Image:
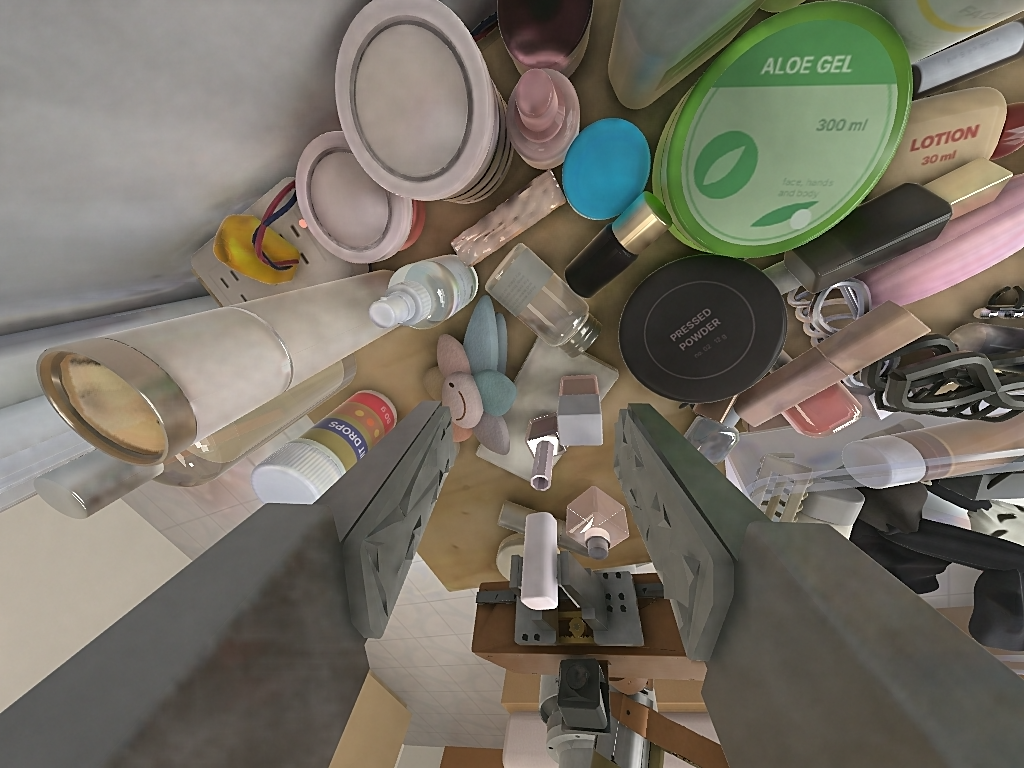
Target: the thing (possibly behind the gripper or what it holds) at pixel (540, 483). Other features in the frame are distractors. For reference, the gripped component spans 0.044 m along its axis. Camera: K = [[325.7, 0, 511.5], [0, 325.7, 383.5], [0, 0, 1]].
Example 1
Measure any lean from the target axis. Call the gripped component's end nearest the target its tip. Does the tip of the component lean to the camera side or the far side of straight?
It leans to the camera side, by 13°.

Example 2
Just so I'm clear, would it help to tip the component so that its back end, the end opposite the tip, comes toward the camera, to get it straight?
Yes

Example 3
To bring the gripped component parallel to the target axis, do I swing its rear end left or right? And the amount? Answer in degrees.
left, 5°

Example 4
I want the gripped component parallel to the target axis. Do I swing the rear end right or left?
left

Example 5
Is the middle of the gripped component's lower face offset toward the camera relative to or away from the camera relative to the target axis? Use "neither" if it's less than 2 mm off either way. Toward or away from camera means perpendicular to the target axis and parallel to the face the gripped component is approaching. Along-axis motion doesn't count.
neither

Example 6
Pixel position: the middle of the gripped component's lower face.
(541,519)

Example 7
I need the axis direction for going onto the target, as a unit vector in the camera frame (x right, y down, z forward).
[0.18, -0.43, 0.88]

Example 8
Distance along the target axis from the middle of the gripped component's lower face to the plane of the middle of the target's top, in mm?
31.2 mm

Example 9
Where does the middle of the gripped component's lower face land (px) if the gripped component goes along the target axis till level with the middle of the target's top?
(545,482)

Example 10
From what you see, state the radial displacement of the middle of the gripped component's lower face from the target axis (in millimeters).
3.7 mm
